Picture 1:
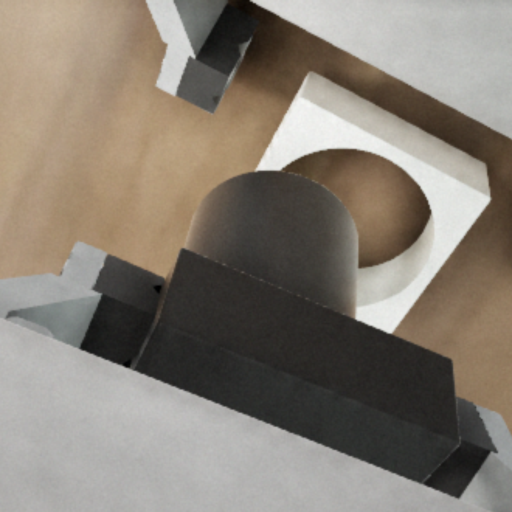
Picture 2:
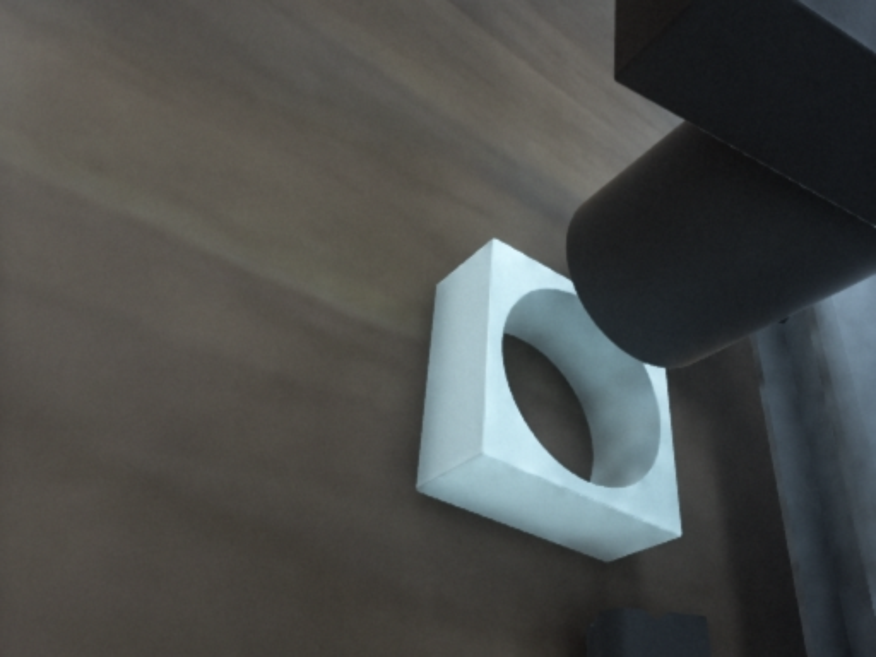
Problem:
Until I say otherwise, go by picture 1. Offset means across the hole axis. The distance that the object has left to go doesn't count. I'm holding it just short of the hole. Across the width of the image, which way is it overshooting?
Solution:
To the left.

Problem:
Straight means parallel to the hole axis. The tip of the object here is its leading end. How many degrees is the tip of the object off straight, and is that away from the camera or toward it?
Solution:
7°, toward the camera

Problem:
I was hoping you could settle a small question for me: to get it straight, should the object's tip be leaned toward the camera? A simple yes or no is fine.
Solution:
No

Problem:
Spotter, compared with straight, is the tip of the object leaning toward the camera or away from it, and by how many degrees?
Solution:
Toward the camera, 7°

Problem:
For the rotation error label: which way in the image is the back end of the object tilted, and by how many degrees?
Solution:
Right, 5°

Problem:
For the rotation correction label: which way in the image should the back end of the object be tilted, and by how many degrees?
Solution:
Left, 5°

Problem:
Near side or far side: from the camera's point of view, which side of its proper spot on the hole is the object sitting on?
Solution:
Near side
